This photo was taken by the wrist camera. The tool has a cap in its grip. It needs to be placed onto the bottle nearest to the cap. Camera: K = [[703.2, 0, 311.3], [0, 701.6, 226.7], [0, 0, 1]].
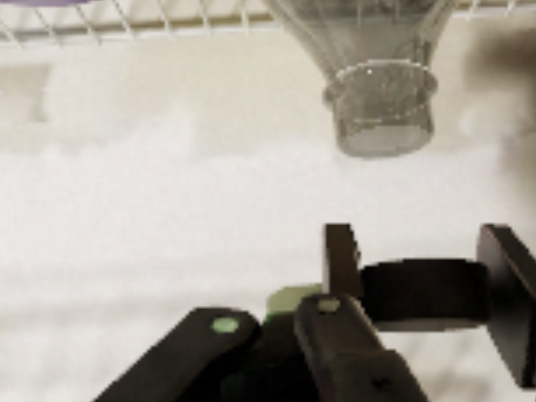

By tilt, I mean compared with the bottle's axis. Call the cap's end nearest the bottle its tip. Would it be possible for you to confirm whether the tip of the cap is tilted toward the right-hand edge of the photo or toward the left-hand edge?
It is tilted toward the right-hand edge.

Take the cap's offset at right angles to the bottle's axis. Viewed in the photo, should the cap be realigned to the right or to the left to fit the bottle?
Left

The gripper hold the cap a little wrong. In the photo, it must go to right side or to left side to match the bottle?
Left side
